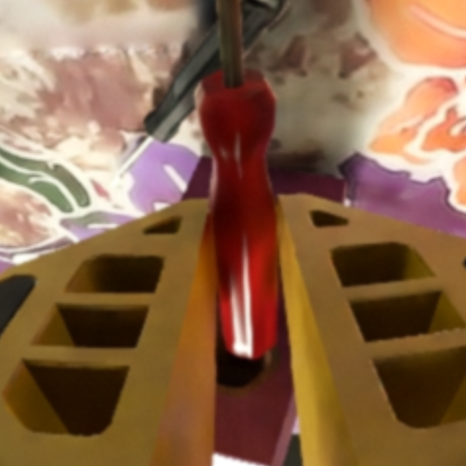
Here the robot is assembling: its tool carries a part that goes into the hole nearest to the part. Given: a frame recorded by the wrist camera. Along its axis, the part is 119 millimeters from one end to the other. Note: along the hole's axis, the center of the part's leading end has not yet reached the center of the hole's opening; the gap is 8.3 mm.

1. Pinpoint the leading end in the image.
(250, 344)
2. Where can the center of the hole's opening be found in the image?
(232, 352)
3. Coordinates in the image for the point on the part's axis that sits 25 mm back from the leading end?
(245, 258)
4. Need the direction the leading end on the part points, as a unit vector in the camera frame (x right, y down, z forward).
[0.07, 0.87, 0.49]
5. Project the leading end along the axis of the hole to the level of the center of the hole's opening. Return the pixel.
(252, 361)
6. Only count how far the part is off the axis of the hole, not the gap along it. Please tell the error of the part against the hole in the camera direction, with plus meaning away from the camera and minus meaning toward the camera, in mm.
-2.8 mm
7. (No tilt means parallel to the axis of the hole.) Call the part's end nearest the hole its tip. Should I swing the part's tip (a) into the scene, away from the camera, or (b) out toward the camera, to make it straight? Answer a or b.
a
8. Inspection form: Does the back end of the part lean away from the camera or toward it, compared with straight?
The back end leans 9° away from the camera.
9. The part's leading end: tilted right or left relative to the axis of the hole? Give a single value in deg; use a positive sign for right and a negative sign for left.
-2
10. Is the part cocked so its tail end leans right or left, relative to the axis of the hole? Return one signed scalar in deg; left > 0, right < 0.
-2
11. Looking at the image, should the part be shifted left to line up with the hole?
Yes
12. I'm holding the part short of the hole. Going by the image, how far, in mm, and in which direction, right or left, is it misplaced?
3.9 mm, right
